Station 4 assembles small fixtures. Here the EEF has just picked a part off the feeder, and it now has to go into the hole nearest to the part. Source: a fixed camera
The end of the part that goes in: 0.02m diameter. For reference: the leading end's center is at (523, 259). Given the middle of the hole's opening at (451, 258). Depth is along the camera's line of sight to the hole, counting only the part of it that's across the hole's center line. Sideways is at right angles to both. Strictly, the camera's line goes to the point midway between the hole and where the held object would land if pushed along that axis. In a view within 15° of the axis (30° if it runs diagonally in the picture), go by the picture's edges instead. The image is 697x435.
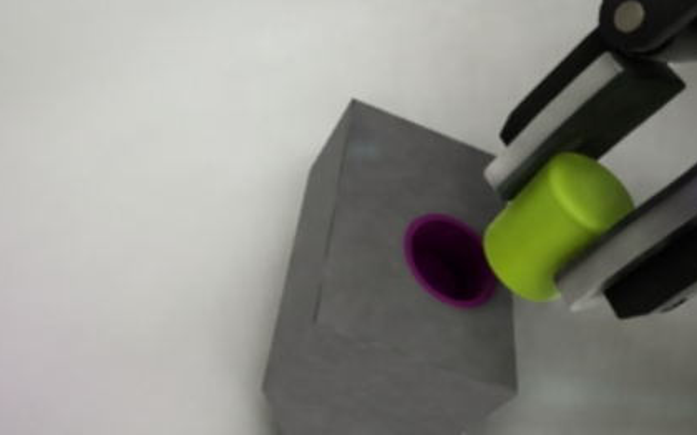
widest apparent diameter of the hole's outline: 93 px
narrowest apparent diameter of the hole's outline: 65 px
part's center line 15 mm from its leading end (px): (566, 220)
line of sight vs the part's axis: 49°
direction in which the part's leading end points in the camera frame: [-0.39, 0.66, 0.65]
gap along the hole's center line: 19.9 mm
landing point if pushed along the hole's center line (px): (475, 304)
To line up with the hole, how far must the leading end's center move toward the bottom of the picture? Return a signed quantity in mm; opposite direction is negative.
-11.0
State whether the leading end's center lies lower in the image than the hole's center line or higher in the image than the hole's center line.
lower
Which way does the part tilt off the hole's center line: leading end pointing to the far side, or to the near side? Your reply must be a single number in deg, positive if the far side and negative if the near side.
-1
